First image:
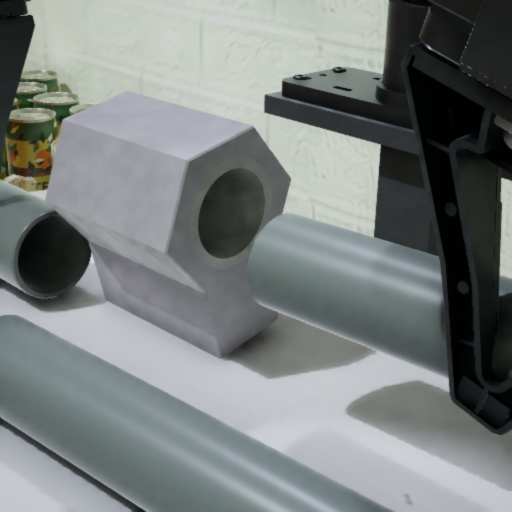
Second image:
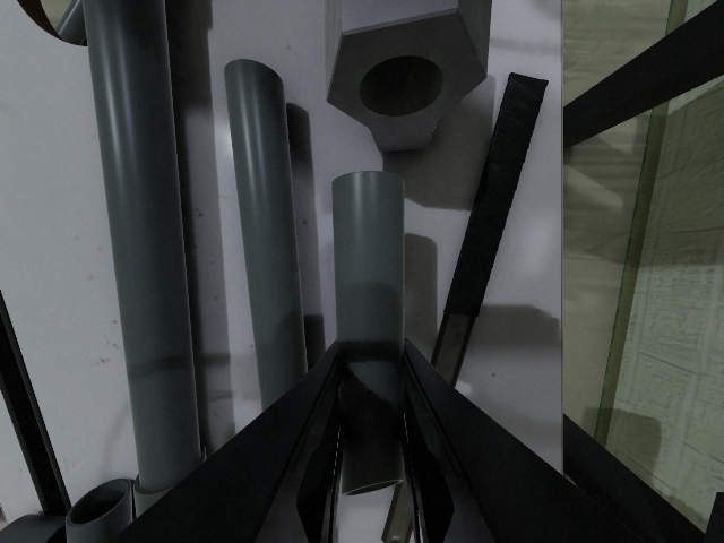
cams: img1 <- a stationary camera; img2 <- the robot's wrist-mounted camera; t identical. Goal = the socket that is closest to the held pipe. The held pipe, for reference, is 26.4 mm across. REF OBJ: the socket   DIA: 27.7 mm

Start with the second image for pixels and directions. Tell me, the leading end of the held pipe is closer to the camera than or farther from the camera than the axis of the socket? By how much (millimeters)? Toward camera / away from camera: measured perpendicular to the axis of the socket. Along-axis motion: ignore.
farther, 2 mm

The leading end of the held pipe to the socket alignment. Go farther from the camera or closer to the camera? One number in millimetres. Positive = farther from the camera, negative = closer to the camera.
-2

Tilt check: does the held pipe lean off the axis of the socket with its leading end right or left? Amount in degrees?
left, 1 degree

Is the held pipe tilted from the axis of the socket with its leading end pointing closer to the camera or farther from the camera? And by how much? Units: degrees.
farther, 1 degree

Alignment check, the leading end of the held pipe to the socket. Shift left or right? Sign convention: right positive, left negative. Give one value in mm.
11

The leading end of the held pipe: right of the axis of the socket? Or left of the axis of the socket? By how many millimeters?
left, 11 mm

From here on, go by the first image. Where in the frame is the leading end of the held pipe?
[279, 260]

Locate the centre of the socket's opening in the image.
[232, 213]

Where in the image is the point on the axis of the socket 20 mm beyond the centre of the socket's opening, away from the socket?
[282, 232]

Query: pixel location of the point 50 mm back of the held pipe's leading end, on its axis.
[438, 315]

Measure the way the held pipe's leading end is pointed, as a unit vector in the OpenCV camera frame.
[-0.73, -0.26, 0.63]

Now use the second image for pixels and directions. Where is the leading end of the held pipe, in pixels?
[367, 183]

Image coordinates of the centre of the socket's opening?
[400, 91]

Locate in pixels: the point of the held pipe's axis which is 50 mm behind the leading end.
[369, 316]

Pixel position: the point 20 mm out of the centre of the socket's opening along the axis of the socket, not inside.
[398, 154]

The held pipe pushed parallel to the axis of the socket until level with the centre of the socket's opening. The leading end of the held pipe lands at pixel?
[368, 97]

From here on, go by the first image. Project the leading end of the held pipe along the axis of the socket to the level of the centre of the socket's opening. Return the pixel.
[206, 231]
